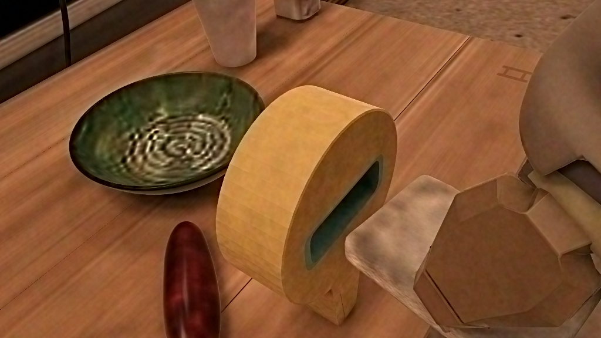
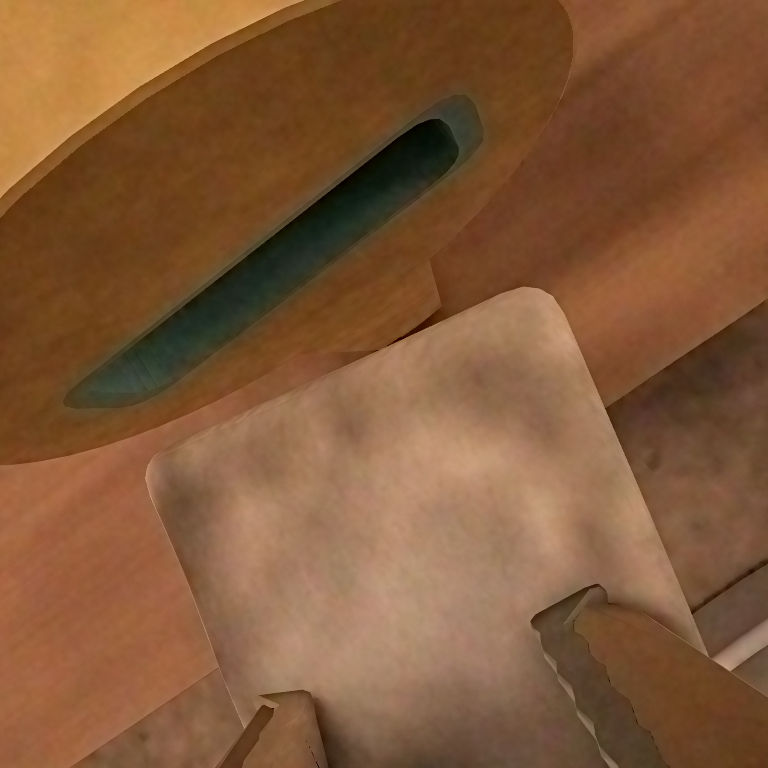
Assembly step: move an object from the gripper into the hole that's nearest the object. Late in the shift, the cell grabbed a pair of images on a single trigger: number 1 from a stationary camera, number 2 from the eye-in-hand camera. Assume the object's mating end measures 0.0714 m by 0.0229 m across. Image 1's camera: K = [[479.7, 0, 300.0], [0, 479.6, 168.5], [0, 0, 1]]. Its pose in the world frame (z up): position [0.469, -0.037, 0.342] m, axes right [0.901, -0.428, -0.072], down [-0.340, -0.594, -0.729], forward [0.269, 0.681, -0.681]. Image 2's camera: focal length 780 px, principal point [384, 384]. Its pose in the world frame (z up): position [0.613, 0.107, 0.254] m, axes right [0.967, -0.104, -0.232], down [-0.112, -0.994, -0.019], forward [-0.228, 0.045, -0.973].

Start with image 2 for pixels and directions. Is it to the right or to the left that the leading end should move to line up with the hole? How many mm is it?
Right, 0.5 mm

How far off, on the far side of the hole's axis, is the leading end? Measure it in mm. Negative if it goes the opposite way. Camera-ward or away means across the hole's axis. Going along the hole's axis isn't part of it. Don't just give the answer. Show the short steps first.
Image 2: leading end at [339, 370], hole at [277, 270]
Image 1: leading end at [384, 211], hole at [347, 209]
Let g be the gap along the axis, d the offset away from image 2's camera, and s the offset to the right in image 2
s ≈ -0.5 mm
In image 2 it looks 18.6 mm out along the axis: 0.94 g + 0.34 d = 18.6
In image 1 it looks -7.9 mm across the axis (down is positive): 0.76 d - 0.65 s = -7.9
Solving: g = 23.7 mm, d = -10.8 mm
Answer: -10.8

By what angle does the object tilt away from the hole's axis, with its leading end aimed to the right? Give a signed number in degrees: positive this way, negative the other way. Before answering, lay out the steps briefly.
Leading end at [339, 370]
50 mm back along its center line: [462, 666]
If it were straight, that would be at [518, 641]
The difference has a component of 61.8 px to the left
At about 6.54 px/mm, that's 61.8 / 6.54 = 9.4 mm
Its back end leans asin(9.4 / 50) = 11° that way, so its leading end points to the right
Answer: 11

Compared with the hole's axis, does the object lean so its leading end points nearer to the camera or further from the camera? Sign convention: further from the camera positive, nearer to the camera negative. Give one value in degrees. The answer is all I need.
-4

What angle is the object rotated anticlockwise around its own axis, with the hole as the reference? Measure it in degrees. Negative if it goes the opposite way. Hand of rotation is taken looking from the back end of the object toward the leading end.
2

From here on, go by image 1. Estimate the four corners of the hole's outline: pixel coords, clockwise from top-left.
[379, 156], [378, 187], [312, 267], [309, 236]

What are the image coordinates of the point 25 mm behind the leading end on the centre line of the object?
[419, 236]

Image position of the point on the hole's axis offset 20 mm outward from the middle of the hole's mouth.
[376, 223]

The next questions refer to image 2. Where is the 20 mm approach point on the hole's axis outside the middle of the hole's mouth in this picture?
[337, 361]

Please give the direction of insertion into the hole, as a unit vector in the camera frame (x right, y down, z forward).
[-0.55, -0.82, 0.15]

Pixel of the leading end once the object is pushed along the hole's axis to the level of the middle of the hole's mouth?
[262, 253]

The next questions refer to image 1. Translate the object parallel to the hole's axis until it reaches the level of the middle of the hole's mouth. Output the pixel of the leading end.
[348, 195]

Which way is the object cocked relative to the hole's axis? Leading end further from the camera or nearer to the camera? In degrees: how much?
Further, 6 degrees

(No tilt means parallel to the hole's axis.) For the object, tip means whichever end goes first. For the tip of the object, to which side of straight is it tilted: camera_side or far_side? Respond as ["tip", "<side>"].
["tip", "far_side"]
